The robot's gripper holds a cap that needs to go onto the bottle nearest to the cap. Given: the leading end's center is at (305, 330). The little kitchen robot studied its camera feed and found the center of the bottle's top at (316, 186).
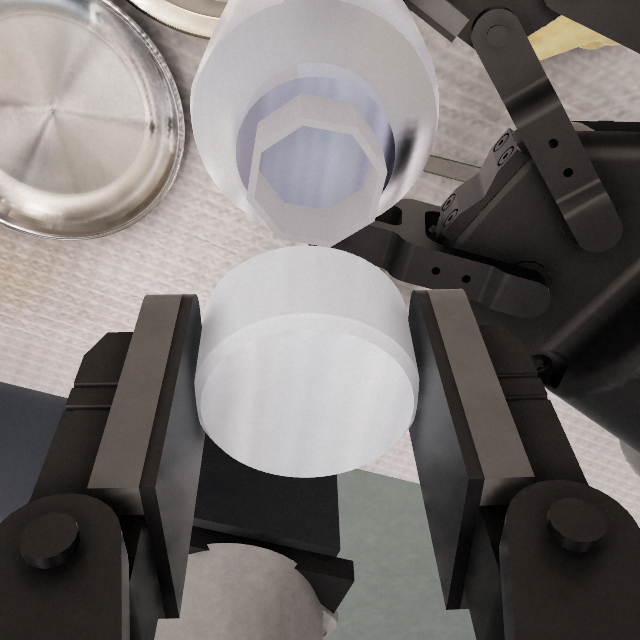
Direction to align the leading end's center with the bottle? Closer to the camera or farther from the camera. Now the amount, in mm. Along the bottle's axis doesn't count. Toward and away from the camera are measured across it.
8.8 mm closer

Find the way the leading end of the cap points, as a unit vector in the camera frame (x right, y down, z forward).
[-0.03, -0.64, 0.77]

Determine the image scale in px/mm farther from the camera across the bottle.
5.1

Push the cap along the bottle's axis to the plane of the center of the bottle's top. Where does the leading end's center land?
(305, 229)

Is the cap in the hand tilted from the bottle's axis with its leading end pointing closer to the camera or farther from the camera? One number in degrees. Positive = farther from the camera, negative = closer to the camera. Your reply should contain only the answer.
-4

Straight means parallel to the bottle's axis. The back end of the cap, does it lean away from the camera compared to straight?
Yes

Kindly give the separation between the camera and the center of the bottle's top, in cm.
13.7 cm
